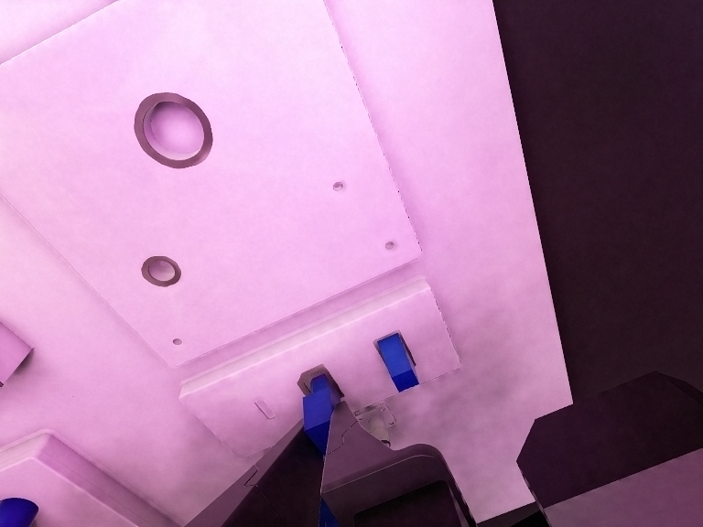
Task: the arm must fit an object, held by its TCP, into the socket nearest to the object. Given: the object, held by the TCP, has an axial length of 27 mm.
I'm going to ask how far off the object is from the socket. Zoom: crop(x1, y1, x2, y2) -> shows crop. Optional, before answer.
crop(280, 340, 390, 450)
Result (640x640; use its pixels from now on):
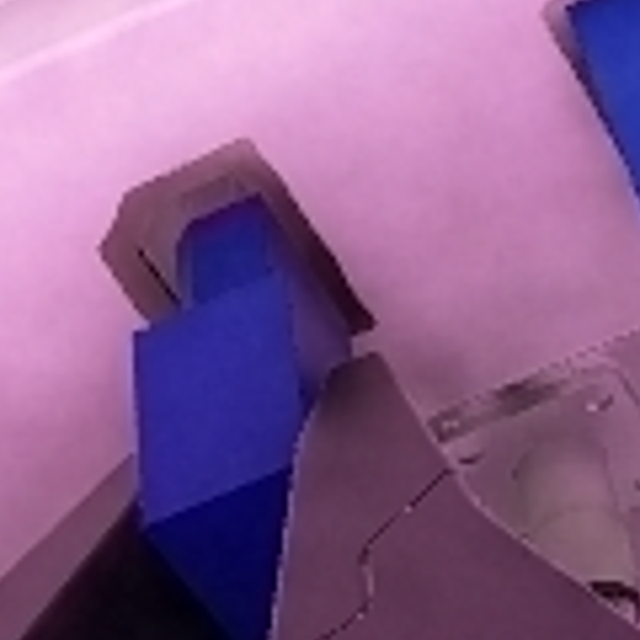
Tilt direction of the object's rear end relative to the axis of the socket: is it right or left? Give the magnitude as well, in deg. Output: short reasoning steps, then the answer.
Leading end at (257, 280)
20 mm back along its center line: (282, 498)
If it were straight, that would be at (281, 499)
The difference has a component of 1.4 px right
At about 14.52 px/mm, that's 1.4 / 14.52 = 0.1 mm
Its rear end leans asin(0.1 / 20) = 0° that way
Answer: 0°
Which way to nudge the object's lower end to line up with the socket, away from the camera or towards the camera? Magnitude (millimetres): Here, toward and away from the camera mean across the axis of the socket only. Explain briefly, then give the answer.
Leading end at (257, 280), socket at (228, 271)
Gap along the axis ≈ 0.7 mm
Pushed straight in, it lands at (256, 272)
Its miss has a component of 4.8 px away from the camera
Scale that way ≈ 9.32 px/mm
Offset = 4.8 / 9.32 = 0.5 mm
Answer: towards, 0.5 mm
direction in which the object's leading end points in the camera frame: [-0.14, -0.49, 0.86]
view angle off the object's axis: 47°
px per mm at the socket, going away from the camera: 9.3
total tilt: 0°
